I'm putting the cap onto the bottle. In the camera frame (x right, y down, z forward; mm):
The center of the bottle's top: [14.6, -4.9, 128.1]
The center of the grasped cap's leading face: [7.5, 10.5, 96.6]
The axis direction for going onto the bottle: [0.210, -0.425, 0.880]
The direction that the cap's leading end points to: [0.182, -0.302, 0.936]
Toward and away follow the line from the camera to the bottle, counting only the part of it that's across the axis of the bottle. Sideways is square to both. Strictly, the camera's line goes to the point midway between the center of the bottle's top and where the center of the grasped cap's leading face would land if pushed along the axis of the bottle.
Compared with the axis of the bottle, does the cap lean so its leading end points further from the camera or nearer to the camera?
Further

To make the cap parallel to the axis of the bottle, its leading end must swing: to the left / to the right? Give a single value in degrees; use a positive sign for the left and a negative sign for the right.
0.0

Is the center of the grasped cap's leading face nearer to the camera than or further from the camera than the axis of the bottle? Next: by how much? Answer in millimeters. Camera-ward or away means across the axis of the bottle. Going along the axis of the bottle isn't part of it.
0 mm

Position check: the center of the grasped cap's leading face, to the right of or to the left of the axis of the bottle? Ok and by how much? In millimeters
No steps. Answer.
0 mm
